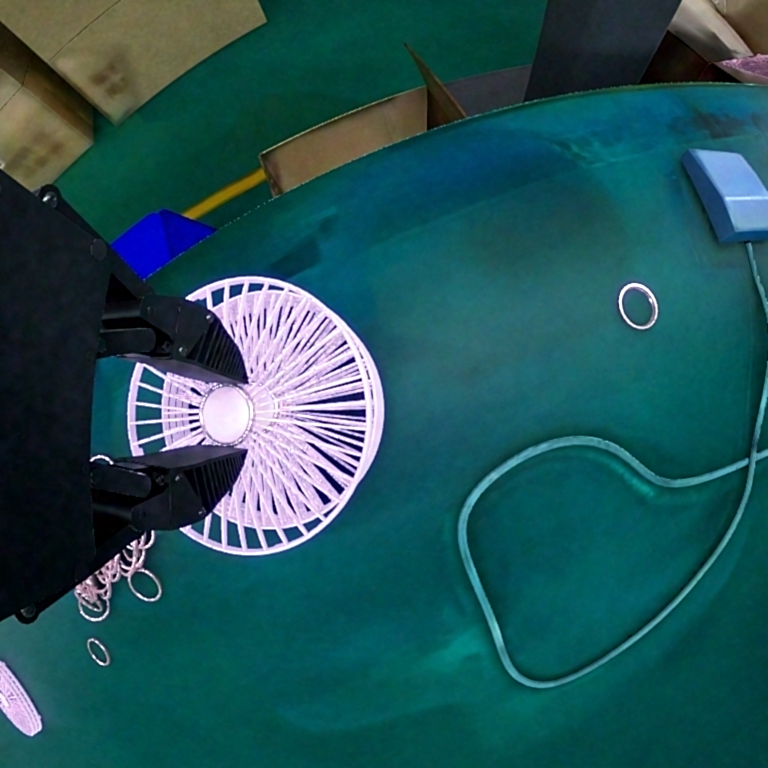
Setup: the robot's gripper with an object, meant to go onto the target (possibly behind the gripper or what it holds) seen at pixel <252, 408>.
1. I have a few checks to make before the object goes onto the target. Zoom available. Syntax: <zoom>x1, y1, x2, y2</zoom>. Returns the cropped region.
<zoom>60, 200, 430, 570</zoom>
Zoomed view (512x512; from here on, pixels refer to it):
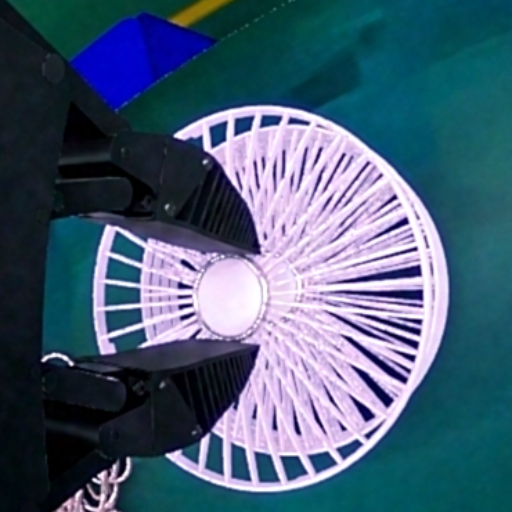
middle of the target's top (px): [266, 288]
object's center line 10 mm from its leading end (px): [230, 297]
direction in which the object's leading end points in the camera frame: [0.12, 0.09, 0.99]
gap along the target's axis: 22.9 mm
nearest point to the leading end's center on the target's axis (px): [240, 287]
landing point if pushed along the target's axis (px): [270, 298]

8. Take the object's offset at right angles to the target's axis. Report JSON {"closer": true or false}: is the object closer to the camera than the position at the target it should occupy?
{"closer": true}

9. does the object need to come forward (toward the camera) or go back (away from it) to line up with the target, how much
back, 1.7 mm
